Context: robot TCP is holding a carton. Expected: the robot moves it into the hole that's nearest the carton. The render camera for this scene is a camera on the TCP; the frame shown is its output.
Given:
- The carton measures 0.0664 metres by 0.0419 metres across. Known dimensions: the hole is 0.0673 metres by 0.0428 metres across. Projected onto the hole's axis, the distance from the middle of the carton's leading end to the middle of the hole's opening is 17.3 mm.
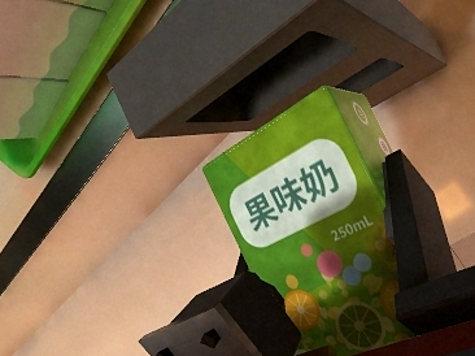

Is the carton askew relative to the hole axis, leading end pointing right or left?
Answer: Left
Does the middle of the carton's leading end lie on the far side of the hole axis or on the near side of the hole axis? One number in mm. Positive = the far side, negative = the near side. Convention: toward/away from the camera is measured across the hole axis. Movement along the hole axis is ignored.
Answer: 4.5
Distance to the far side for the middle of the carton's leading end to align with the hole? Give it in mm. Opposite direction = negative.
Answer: -4.5
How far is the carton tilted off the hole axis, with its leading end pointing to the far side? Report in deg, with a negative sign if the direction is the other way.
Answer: 1.9
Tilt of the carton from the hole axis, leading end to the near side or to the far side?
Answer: Far side
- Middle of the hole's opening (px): (273, 85)
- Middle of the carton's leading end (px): (284, 128)
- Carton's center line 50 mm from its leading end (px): (336, 235)
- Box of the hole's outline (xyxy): [182, 28, 360, 123]
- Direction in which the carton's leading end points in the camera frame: [-0.44, -0.90, 0.03]
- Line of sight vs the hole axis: 71.6°
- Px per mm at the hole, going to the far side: 0.8
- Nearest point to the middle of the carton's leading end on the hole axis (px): (290, 123)
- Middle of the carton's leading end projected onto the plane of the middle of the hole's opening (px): (267, 91)
